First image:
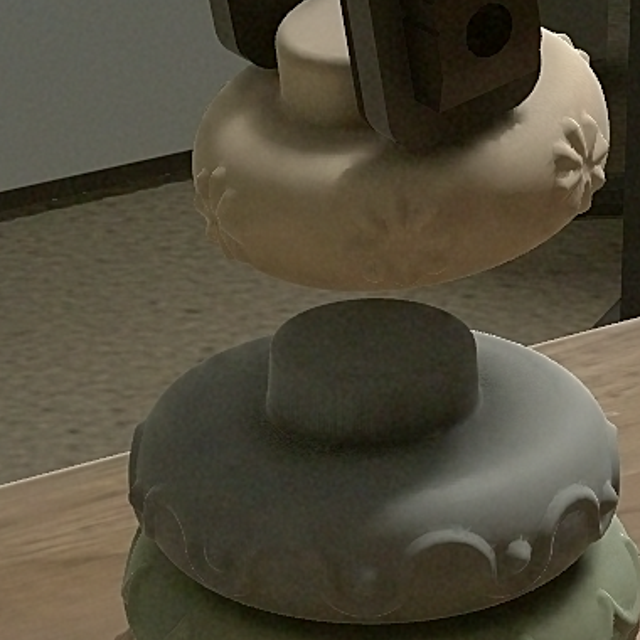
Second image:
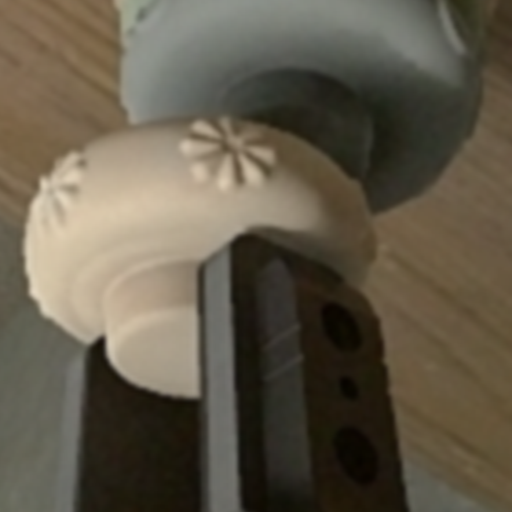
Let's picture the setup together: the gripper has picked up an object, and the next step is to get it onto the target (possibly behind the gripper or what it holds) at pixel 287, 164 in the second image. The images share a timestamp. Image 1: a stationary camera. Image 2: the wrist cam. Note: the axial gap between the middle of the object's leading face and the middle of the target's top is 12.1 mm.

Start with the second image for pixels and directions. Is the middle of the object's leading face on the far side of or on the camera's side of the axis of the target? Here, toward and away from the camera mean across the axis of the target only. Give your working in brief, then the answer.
The second image: leading end at (196,208), target at (287,164)
The first image: leading end at (410,206), target at (373,334)
Let g be the gap along the axis, d the offset away from the second image's camera, and s the offset to the right in the second image
s ≈ -13.1 mm
In the second image it looks 8.6 mm out along the axis: 0.7 g + 0.71 d + 0.04 s = 8.6
In the first image it looks 4.7 mm across the axis (right is positive): -0.91 d - 0.42 s = 4.7
Solving: g = 12.1 mm, d = 0.9 mm
Answer: Far side

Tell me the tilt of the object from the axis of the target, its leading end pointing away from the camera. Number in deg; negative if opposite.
-6

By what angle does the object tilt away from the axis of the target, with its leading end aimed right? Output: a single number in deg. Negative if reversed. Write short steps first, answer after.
Leading end at (196,208)
20 mm back along its center line: (196,319)
If it were straight, that would be at (175,309)
The difference has a component of 22.5 px right
At about 6.96 px/mm, that's 22.5 / 6.96 = 3.2 mm
Its tail end leans asin(3.2 / 20) = 9° that way, so its leading end points left
Answer: -9
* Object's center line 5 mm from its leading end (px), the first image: (404,171)
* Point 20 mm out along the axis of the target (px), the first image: (373,183)
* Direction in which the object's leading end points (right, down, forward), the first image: [0.16, 0.84, 0.52]
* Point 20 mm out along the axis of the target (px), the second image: (275,257)
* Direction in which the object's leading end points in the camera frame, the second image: [0.04, -0.78, 0.62]
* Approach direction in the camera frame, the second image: [0.20, -0.70, 0.69]
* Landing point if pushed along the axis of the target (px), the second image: (207,155)
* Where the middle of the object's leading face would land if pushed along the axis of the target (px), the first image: (410,294)

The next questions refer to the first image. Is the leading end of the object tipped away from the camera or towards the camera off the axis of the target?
Away

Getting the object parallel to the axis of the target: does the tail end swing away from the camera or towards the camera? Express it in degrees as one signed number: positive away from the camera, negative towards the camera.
6
